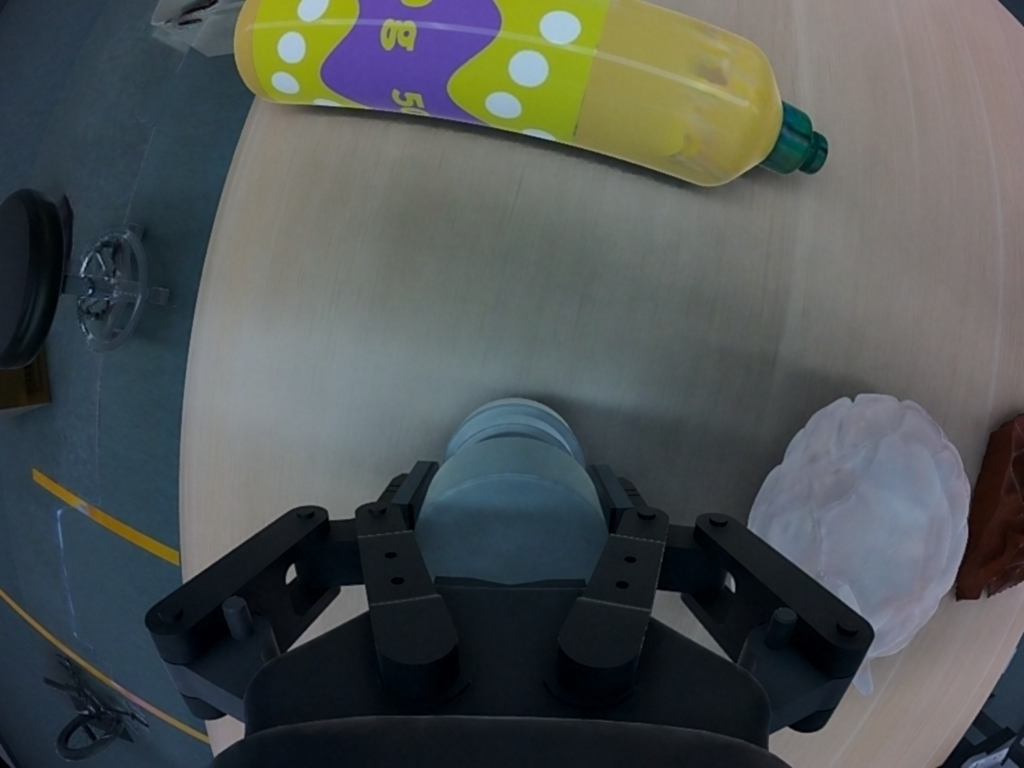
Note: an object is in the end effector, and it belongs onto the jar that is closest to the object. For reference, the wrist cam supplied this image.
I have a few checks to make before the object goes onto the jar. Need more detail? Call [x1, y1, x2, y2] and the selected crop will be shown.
[350, 330, 650, 630]
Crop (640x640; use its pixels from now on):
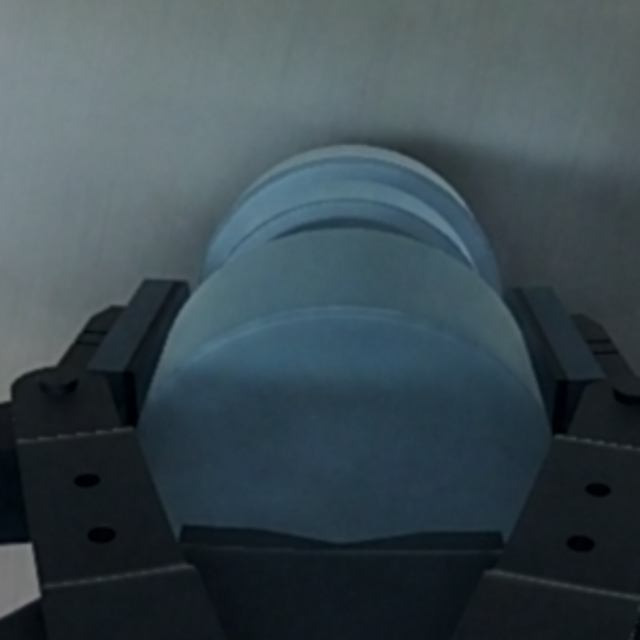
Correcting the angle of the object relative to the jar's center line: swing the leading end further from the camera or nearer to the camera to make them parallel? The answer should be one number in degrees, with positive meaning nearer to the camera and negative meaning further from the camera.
-12
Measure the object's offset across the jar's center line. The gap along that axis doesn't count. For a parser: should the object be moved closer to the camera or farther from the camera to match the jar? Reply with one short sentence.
It should be moved closer to the camera.
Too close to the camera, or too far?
Too far.
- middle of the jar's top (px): (346, 343)
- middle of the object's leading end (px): (345, 397)
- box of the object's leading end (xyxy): [160, 228, 529, 536]
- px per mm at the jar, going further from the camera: 6.4
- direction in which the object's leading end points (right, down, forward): [0.01, -0.29, 0.96]
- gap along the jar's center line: 6.8 mm
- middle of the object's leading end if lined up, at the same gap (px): (345, 358)
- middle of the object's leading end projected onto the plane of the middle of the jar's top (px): (346, 381)
